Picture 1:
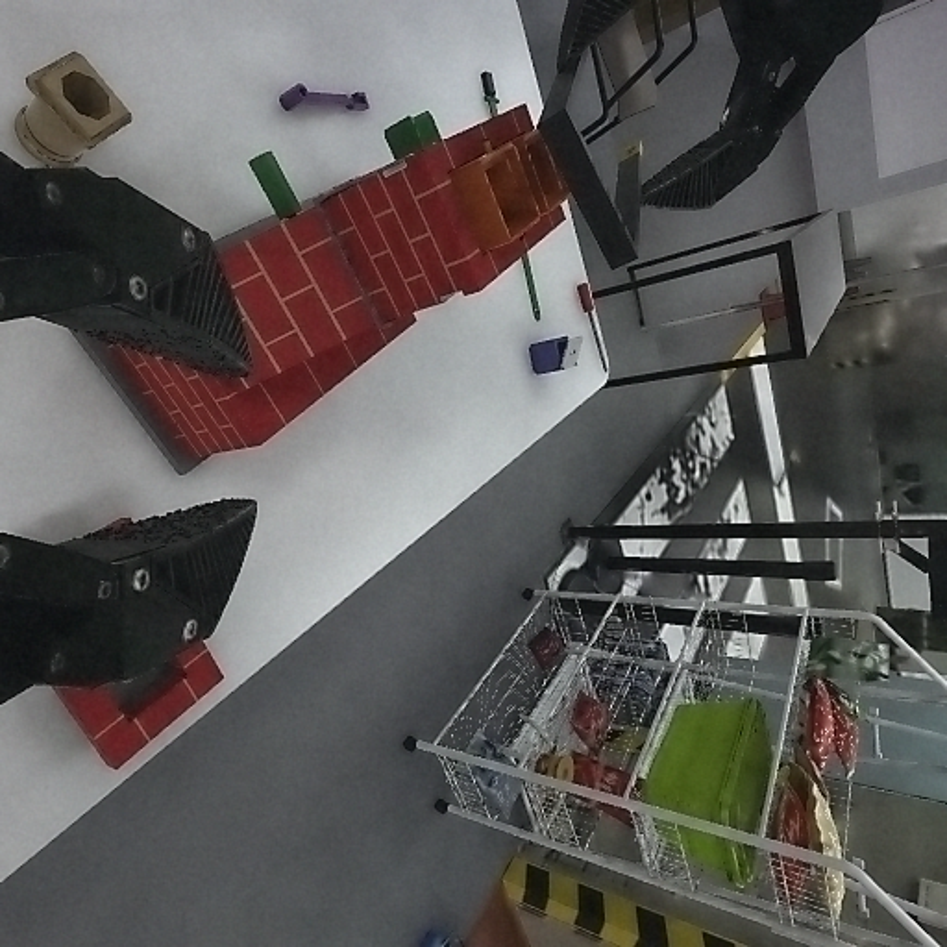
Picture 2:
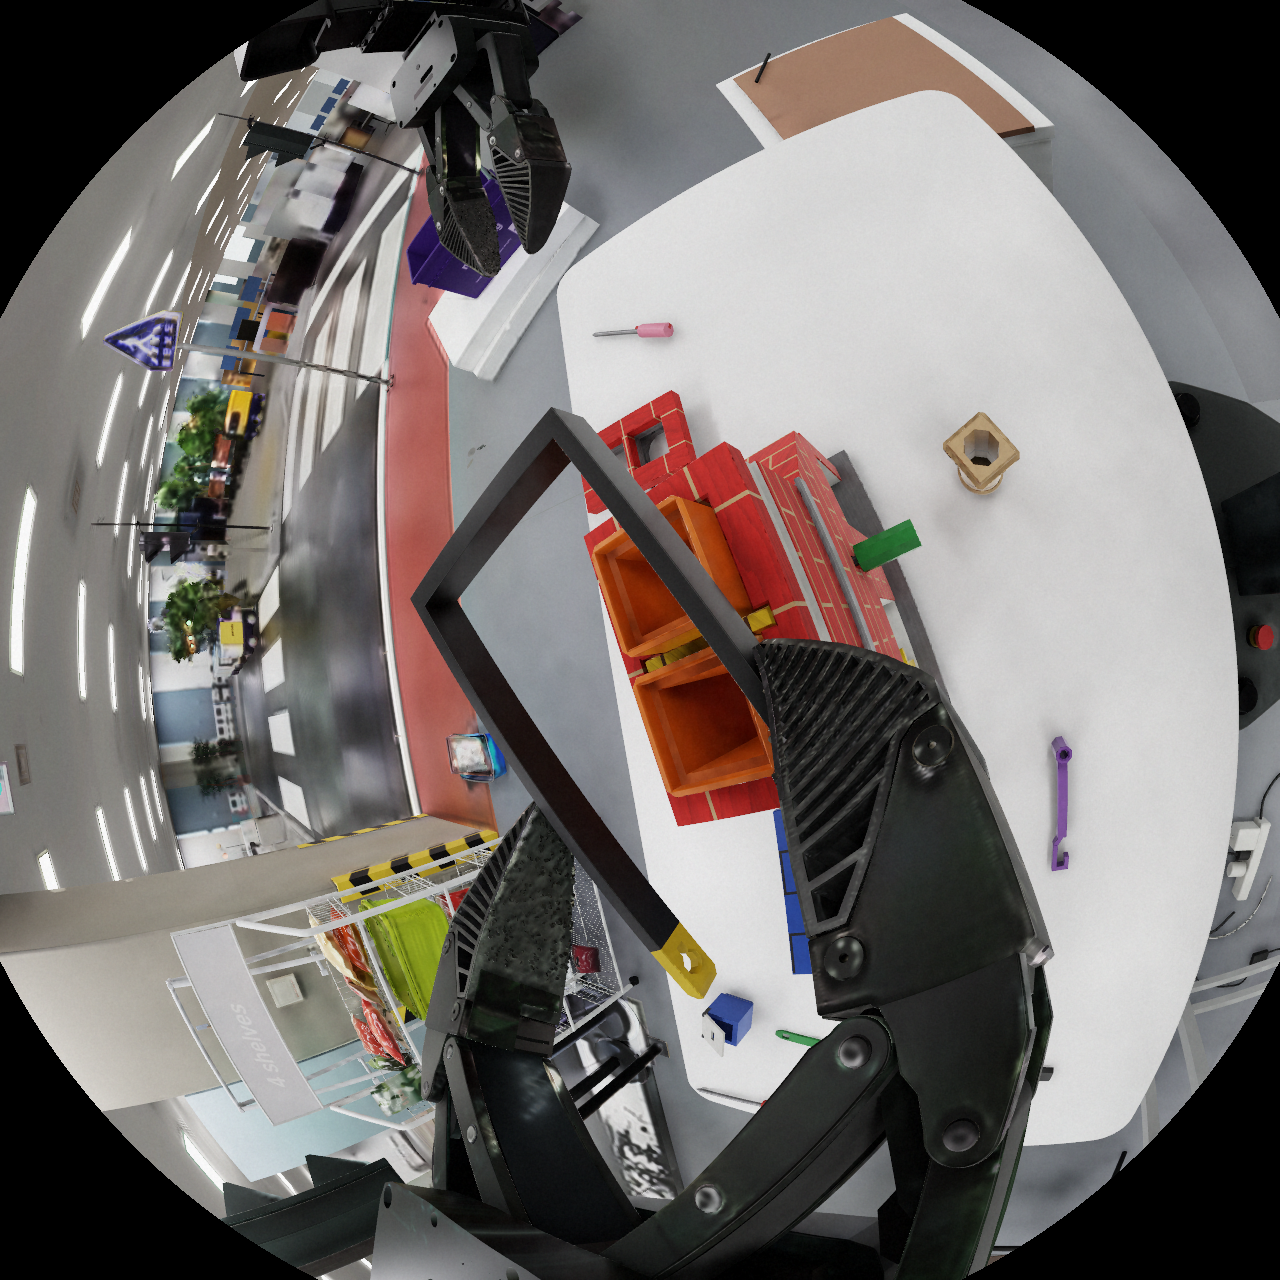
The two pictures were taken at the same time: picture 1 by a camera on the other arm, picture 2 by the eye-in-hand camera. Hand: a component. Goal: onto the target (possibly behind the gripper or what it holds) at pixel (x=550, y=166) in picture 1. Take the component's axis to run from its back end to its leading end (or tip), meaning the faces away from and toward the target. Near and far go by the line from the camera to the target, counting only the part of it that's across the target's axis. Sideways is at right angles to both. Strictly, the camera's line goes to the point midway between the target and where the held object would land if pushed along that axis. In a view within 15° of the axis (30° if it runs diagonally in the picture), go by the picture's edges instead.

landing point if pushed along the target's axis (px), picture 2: [705, 720]
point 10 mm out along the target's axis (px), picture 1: [565, 159]
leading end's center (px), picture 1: [588, 144]
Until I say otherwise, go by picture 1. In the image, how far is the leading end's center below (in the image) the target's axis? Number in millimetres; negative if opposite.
-3
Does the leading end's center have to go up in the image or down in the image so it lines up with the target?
down
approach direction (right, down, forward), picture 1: [-0.79, 0.07, 0.62]
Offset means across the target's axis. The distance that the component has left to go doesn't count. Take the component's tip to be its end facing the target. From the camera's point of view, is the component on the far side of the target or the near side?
The near side
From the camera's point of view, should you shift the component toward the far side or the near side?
The far side
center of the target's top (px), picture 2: [699, 724]
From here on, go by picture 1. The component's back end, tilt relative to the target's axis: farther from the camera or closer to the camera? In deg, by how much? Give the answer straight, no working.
11 degrees farther
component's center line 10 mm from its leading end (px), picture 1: [605, 134]
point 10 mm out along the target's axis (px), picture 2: [681, 731]
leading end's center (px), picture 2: [656, 738]
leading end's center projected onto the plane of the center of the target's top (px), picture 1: [548, 162]
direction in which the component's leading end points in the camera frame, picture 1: [-0.81, 0.26, 0.52]
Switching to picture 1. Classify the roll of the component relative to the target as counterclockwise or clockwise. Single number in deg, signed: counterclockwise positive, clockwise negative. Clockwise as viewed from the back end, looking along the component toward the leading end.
13
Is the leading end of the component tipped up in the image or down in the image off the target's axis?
down
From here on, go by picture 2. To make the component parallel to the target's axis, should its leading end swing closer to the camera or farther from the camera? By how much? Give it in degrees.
6 degrees closer
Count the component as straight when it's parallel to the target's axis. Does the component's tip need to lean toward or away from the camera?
It needs to lean toward the camera.
